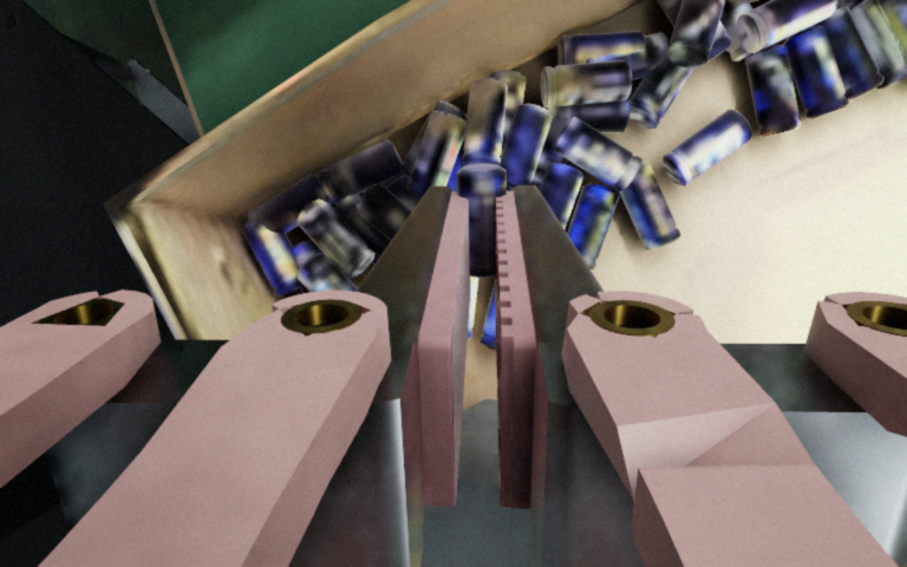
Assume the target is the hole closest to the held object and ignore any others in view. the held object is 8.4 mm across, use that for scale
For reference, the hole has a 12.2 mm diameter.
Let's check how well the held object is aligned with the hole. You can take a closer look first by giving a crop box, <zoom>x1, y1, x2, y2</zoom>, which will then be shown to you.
<zoom>270, 60, 690, 480</zoom>
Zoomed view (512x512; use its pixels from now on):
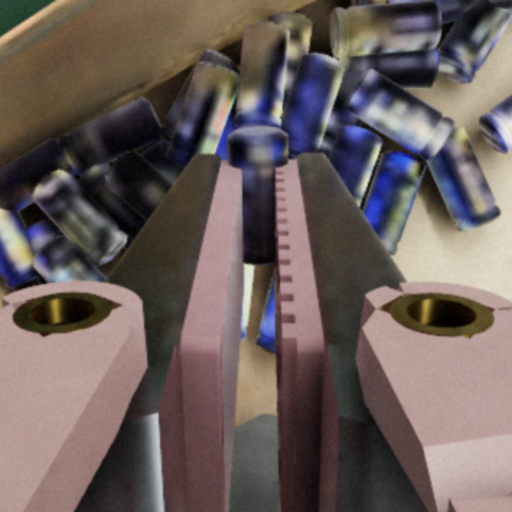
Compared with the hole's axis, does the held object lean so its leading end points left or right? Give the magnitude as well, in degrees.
left, 0.4°
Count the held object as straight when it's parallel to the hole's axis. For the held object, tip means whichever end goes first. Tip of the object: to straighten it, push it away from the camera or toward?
Toward
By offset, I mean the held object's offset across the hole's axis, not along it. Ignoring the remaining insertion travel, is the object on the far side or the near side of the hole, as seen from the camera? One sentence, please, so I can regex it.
It is on the far side.
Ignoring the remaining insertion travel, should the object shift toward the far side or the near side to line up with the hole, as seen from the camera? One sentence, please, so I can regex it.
It should shift toward the near side.
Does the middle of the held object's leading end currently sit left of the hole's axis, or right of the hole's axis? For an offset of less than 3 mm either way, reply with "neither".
left
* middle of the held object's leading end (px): (260, 256)
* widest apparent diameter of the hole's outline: 86 px
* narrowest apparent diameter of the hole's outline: 29 px
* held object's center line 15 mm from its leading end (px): (258, 155)
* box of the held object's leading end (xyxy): [231, 246, 288, 267]
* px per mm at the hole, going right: 7.1
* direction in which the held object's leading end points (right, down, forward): [0.04, 0.92, 0.38]
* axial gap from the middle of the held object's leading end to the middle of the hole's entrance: 32 mm
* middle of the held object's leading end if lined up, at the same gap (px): (311, 257)
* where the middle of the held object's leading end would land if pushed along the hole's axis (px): (263, 475)
